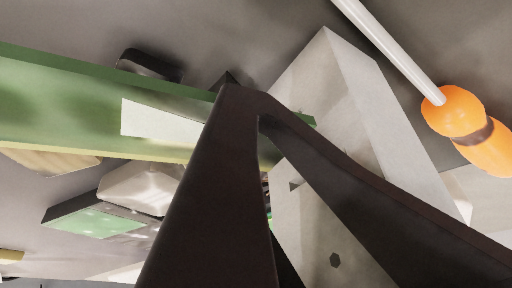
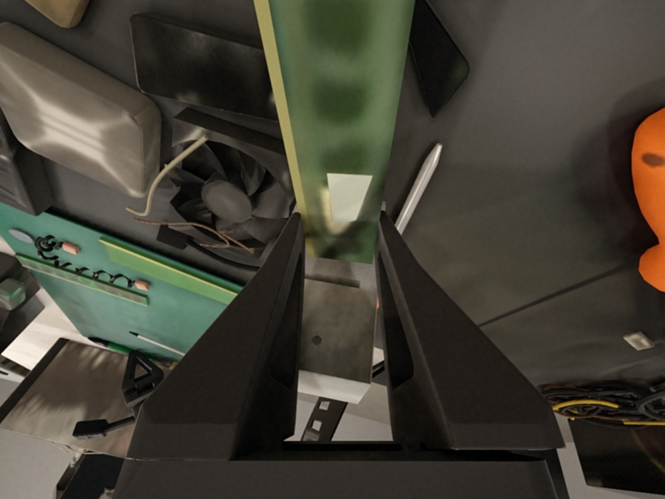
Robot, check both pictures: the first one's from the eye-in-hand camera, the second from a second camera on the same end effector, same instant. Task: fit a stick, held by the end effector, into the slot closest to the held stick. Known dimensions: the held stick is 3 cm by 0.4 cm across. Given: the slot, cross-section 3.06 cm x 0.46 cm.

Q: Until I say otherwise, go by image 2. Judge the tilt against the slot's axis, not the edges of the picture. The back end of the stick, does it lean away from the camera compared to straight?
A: No
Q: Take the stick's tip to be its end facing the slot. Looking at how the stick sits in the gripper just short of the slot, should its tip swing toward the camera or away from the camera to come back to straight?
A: Its tip should swing 6° toward the camera.
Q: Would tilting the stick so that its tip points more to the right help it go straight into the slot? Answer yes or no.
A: no
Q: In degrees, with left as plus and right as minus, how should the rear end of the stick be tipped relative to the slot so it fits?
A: -5°
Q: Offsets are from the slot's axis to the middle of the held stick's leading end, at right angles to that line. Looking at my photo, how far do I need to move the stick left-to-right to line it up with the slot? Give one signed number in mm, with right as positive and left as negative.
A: -3.7 mm
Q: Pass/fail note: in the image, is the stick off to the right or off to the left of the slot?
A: Off to the right
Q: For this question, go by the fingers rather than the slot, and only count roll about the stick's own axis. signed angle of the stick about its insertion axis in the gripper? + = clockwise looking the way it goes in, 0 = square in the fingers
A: +10°
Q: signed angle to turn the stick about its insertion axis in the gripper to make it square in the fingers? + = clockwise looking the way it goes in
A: -10°
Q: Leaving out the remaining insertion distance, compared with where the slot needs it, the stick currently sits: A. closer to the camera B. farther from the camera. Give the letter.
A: B
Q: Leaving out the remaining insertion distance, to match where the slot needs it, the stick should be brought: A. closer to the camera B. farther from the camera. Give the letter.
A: A
